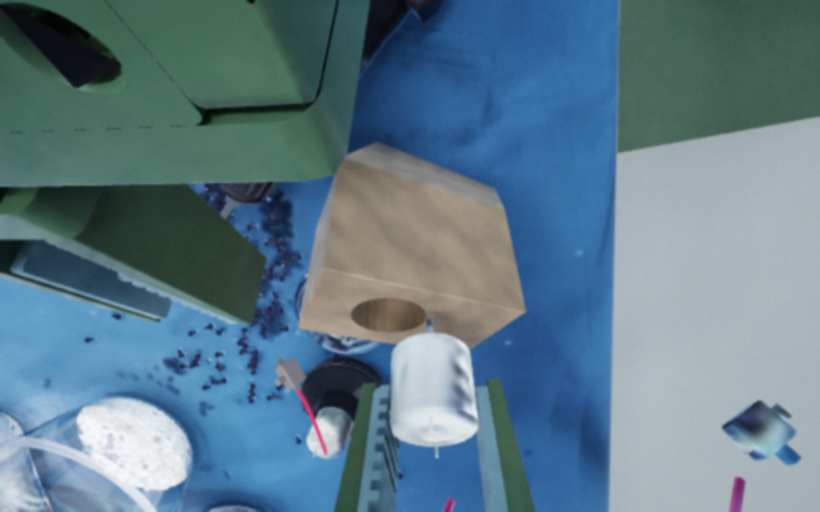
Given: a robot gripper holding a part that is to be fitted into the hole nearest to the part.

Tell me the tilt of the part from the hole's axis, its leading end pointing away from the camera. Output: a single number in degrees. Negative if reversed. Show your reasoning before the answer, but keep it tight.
If it were straight, the part would be seen about 64° from end-on
It's seen about 53° from end-on
Its tail end leans 64 - 53 = 11° towards the camera, so its leading end points away from the camera
So: 11

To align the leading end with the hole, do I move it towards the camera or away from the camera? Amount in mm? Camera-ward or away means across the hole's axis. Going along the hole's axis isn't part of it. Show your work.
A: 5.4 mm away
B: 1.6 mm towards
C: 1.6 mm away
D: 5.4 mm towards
Leading end at (429, 319), hole at (388, 316)
Gap along the axis ≈ 3.8 mm
Pushed straight in, it lands at (428, 309)
Its miss has a component of 7.1 px towards the camera
Scale that way ≈ 1.32 px/mm
Offset = 7.1 / 1.32 = 5.4 mm
So: A

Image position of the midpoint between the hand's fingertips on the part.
(433, 411)

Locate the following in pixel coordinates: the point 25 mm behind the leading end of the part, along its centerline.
(432, 390)

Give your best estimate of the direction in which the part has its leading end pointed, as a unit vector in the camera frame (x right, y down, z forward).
[0.01, -0.69, 0.73]

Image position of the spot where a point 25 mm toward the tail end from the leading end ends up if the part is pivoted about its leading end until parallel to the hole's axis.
(432, 397)

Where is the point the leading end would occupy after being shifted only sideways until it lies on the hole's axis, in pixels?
(388, 326)
